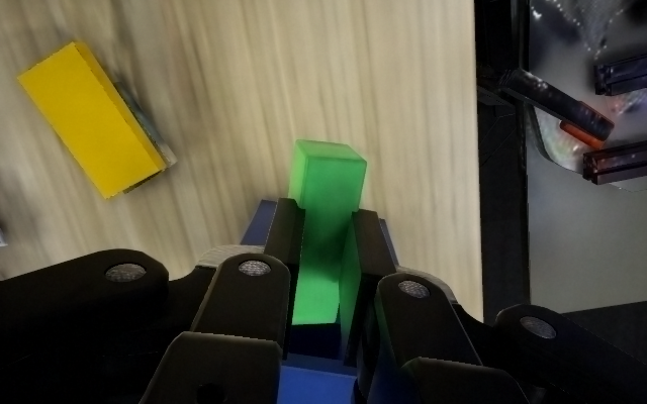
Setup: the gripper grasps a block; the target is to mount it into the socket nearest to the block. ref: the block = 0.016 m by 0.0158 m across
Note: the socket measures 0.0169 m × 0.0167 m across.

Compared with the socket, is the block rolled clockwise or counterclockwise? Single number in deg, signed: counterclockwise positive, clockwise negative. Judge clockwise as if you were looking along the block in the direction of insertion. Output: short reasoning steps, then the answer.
Across its leading end, its midline runs from x=277, y=309 to x=328, y=308
Matched to the socket, that would run from x=277, y=305 to x=329, y=313
So it's rolled about 16° counterclockwise
Answer: +16
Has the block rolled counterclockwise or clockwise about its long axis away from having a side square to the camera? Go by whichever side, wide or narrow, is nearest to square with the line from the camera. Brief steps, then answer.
Across its leading end, its midline runs from x=277, y=309 to x=328, y=308
Square to the camera, that would run from x=277, y=304 to x=329, y=313
So it's rolled about 17° counterclockwise
Answer: Counterclockwise
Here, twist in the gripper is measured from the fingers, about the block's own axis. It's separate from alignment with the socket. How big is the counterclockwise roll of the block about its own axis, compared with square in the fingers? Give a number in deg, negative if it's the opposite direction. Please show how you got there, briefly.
Across its leading end, its midline runs from x=277, y=309 to x=328, y=308
Square in the fingers, that would run from x=277, y=305 to x=329, y=312
So it's rolled about 14° counterclockwise
Answer: +14
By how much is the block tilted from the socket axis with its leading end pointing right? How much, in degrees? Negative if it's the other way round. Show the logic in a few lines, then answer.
Leading end at x=303, y=309
30 mm back along its center line: x=319, y=216
If it were straight, that would be at x=319, y=216
The difference has a component of 0.6 px left
At about 3.67 px/mm, that's 0.6 / 3.67 = 0.2 mm
Its rear end leans asin(0.2 / 30) = 0° that way
Answer: 0
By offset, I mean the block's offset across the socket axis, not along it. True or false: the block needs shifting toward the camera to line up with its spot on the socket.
True
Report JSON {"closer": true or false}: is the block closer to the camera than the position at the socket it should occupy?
{"closer": false}
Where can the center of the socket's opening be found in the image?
x=318, y=337
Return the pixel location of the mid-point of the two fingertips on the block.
x=322, y=238
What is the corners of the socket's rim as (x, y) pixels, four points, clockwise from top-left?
x=292, y=316, x=345, y=324, x=346, y=361, x=287, y=352
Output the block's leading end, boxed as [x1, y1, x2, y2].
[273, 294, 336, 326]
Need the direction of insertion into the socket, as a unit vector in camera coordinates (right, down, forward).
[-0.16, 0.93, 0.34]
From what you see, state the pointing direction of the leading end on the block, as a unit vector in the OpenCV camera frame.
[-0.16, 0.93, 0.33]
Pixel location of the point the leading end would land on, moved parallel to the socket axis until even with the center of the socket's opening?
x=299, y=331
